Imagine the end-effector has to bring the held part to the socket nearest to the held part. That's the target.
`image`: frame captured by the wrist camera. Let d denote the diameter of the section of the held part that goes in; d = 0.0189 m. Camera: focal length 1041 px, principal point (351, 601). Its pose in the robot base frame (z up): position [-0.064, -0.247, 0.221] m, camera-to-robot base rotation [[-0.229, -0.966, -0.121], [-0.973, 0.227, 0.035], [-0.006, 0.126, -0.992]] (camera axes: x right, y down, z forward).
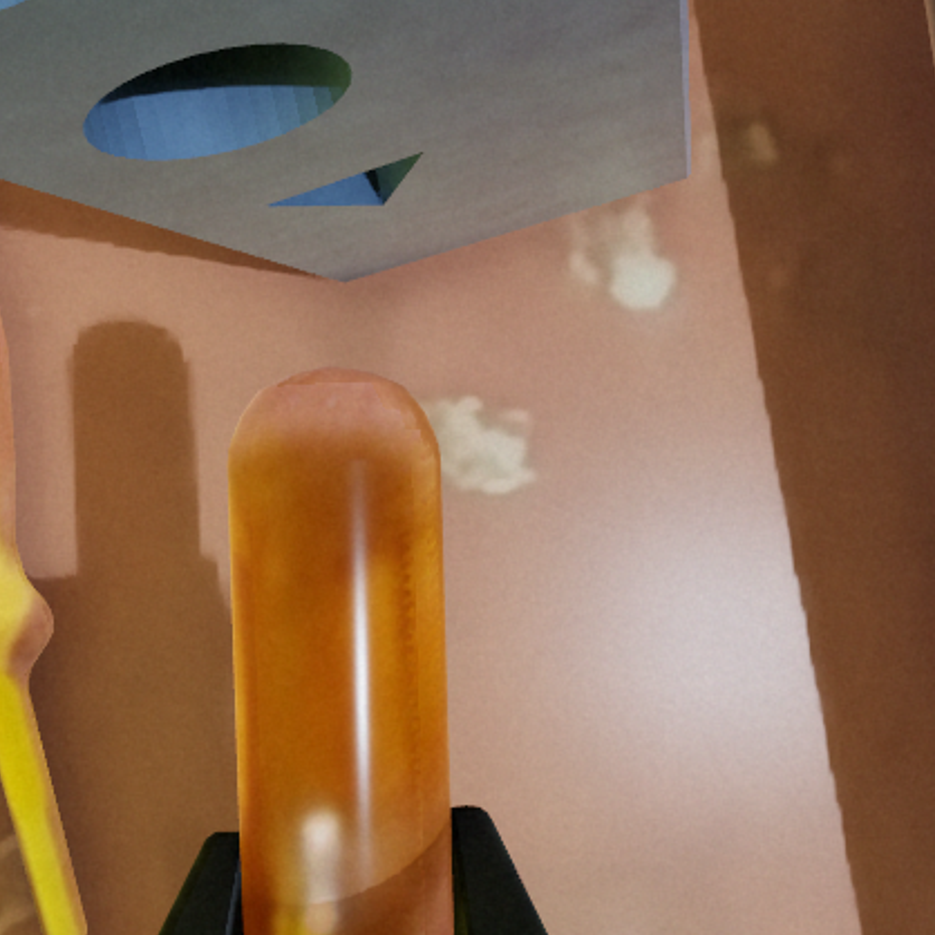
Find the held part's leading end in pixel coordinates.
(330, 366)

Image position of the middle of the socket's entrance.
(219, 108)

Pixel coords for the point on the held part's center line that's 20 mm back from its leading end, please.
(338, 593)

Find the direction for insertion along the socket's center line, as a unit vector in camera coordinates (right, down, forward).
[-0.23, -0.97, -0.12]

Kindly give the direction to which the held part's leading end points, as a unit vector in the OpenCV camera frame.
[-0.03, -0.99, -0.12]

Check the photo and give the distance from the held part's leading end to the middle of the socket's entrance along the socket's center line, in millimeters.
22.1 mm

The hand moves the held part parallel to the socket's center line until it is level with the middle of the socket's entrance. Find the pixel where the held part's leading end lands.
(270, 108)

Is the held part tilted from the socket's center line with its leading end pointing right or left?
Right

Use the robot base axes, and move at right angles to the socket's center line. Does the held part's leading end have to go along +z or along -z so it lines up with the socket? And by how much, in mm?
+z, 2.9 mm

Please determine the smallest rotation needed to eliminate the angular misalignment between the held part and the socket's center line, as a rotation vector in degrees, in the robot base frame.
[0, 0, 11]

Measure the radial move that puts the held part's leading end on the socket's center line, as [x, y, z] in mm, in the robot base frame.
[0.0, 4.1, 2.9]

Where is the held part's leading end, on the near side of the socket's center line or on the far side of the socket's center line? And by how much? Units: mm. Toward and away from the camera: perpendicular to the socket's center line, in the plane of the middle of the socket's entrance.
Far side, 2.8 mm

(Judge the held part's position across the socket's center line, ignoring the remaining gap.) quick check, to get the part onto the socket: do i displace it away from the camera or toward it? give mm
toward the camera, 2.8 mm

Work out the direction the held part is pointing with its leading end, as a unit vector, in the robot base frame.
[0.98, -0.20, 0.00]
